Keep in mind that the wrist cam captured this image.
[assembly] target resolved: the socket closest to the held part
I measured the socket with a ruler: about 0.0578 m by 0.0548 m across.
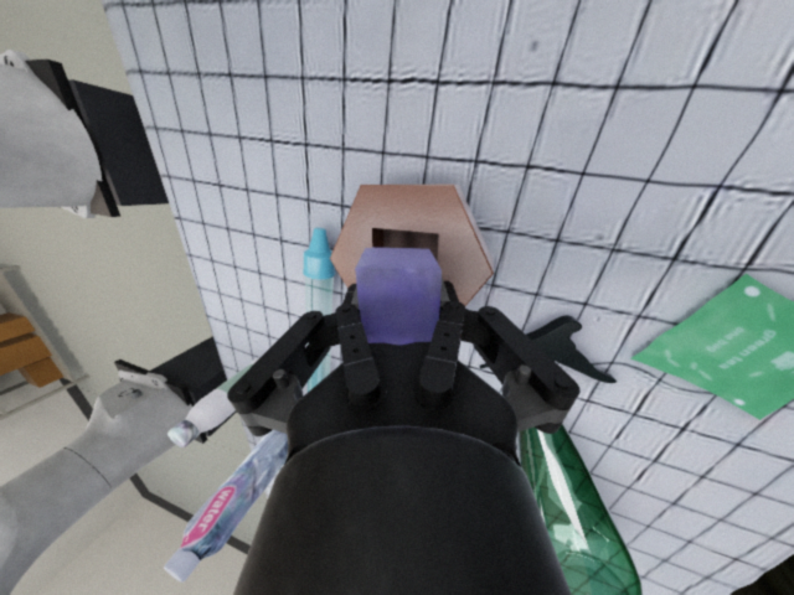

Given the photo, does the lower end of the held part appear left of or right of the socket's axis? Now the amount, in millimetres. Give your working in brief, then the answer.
Leading end at [397, 279], socket at [403, 265]
Gap along the axis ≈ 12.7 mm
Pushed straight in, it lands at [402, 274]
Its miss has a component of 0.9 px left
Scale that way ≈ 1.16 px/mm
Offset = 0.9 / 1.16 = 0.8 mm
So: 0.8 mm left
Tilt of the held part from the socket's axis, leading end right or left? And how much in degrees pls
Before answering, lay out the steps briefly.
Leading end at [397, 279]
50 mm back along its center line: [396, 307]
If it were straight, that would be at [372, 305]
The difference has a component of 22.6 px right
At about 1.56 px/mm, that's 22.6 / 1.56 = 14.5 mm
Its back end leans asin(14.5 / 50) = 17° that way, so its leading end points left
So: 17° left
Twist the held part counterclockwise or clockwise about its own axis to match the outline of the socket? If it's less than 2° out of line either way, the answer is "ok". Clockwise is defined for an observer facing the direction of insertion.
ok
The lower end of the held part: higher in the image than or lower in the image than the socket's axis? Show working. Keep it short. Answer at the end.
Leading end at [397, 279], socket at [403, 265]
Gap along the axis ≈ 12.7 mm
Pushed straight in, it lands at [402, 274]
Its miss has a component of 9.1 px down in the image
Scale that way ≈ 1.16 px/mm
Offset = 9.1 / 1.16 = 7.8 mm
So: lower
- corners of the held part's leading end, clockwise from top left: [364, 247], [430, 246], [427, 308], [368, 308]
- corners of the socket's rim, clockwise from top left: [371, 228], [439, 231], [434, 301], [374, 293]
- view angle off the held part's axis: 20°
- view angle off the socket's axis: 23°
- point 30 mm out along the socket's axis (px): [391, 277]
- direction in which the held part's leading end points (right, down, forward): [0.02, -0.41, 0.91]
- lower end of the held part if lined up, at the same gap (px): [398, 270]
